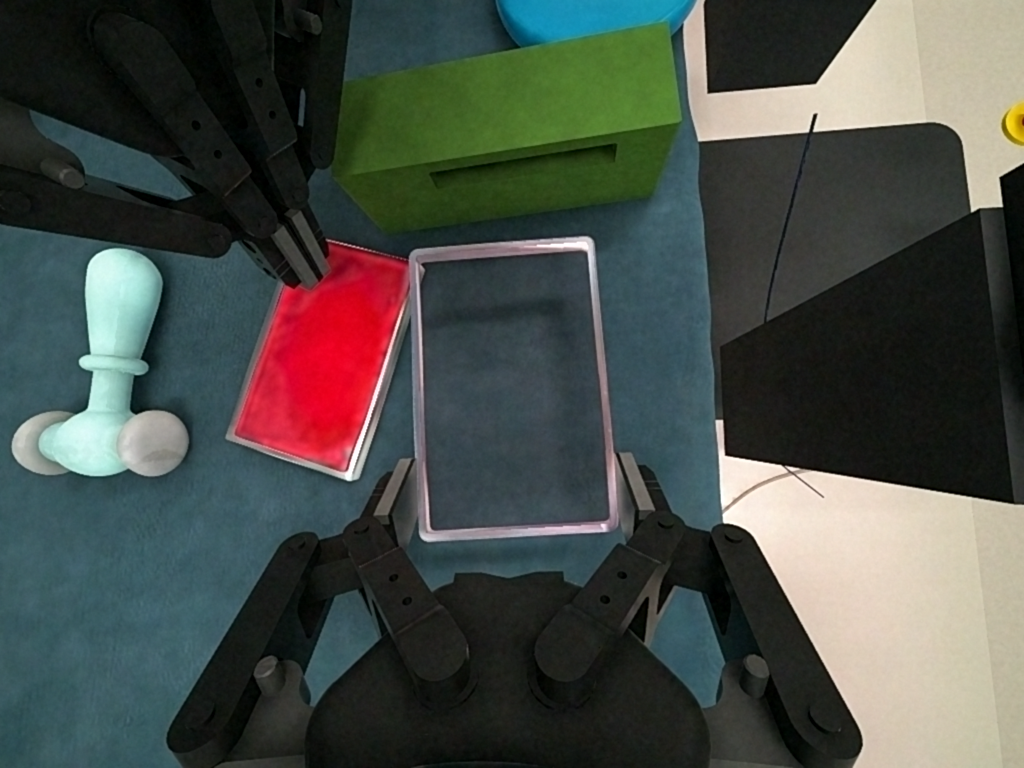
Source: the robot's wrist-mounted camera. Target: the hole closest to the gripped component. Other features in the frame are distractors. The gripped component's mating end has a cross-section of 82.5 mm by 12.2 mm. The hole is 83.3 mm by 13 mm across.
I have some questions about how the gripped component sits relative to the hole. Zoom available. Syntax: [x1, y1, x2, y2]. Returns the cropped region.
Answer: [220, 50, 820, 650]
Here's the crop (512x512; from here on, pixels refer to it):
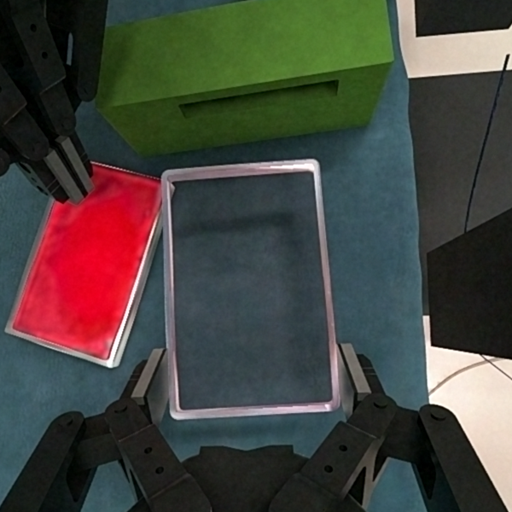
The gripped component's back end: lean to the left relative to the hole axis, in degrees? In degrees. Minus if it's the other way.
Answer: 1.0
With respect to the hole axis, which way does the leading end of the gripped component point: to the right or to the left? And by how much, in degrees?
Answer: Right, 1.0°
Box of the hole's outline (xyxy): [177, 79, 339, 118]
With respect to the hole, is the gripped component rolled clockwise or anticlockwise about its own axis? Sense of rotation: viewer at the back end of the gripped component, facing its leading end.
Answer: Clockwise
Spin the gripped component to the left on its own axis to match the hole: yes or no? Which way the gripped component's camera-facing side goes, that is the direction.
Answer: Yes
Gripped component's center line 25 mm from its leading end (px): (242, 213)
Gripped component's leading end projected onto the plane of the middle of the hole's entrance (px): (235, 108)
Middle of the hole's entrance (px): (257, 100)
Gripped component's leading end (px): (239, 168)
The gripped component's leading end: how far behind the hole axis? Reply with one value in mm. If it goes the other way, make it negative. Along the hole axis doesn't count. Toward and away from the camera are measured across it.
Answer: 6
